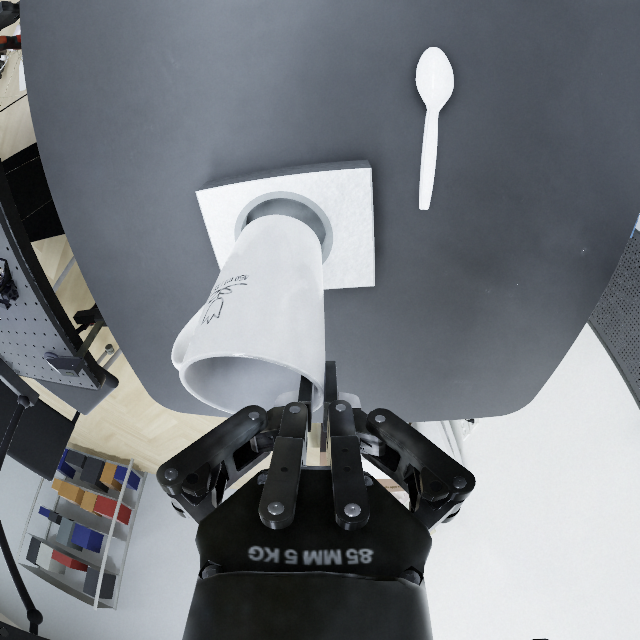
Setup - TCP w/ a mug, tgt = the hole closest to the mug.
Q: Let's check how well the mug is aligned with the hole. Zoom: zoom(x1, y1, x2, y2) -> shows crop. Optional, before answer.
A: zoom(130, 180, 440, 490)
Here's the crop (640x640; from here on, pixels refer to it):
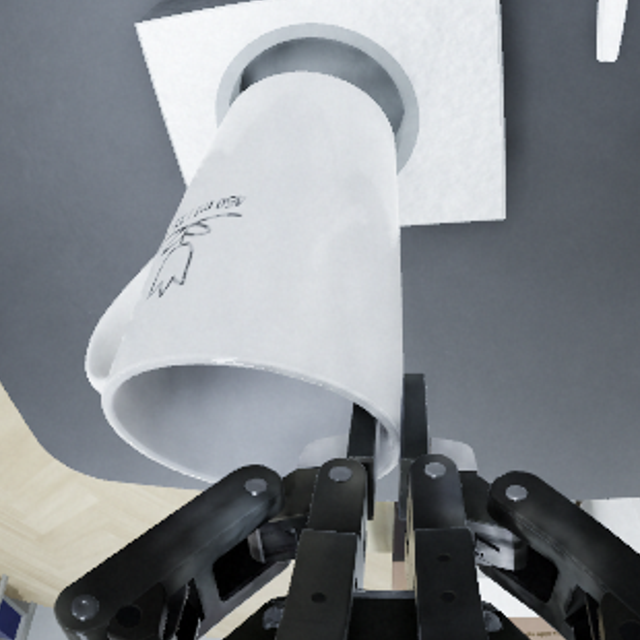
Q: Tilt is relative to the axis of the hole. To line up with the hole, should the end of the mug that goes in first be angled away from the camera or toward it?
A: away
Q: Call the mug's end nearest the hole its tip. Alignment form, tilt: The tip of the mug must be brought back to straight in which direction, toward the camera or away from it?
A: The tip must be brought back 9° away from the camera.
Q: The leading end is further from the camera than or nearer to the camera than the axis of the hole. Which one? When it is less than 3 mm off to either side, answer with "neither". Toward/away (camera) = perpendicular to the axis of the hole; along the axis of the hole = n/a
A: Further
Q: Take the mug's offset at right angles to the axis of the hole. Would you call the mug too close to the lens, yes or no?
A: No
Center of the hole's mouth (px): (315, 120)
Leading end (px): (308, 142)
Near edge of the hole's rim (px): (339, 40)
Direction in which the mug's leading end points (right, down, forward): [0.04, -0.78, 0.62]
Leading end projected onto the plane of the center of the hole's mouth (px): (312, 128)
